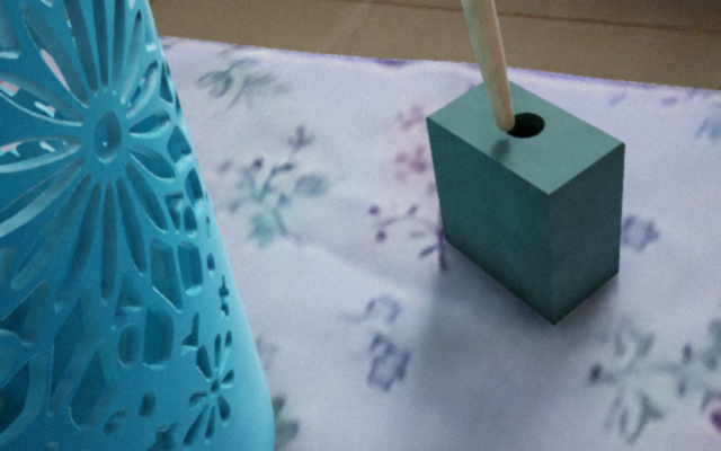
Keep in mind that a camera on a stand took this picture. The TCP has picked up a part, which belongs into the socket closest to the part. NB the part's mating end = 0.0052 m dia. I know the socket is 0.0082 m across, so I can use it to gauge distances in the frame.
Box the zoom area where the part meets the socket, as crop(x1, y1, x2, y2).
crop(360, 0, 580, 220)
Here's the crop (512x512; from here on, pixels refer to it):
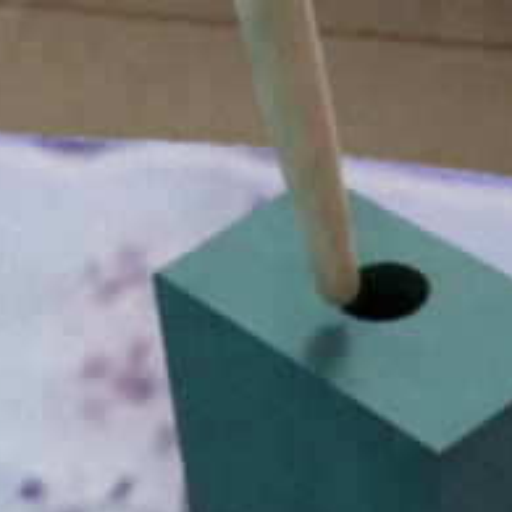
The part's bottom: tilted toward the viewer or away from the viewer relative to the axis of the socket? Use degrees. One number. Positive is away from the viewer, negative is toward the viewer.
-3
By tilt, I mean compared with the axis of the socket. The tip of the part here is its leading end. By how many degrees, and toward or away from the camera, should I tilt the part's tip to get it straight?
3 degrees, away from the camera.
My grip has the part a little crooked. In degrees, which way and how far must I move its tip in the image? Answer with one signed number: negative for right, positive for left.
7°
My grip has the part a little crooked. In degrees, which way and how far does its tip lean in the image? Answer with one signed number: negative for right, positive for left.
-7°
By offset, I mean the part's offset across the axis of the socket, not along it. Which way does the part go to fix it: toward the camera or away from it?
Away from the camera, 2.7 mm.
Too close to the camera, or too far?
Too close.
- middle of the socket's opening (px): (382, 291)
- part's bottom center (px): (340, 296)
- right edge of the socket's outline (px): (430, 287)
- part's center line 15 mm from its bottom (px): (307, 152)
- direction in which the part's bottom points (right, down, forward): [0.29, 0.72, 0.63]
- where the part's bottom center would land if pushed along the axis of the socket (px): (341, 315)
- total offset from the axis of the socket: 4.5 mm
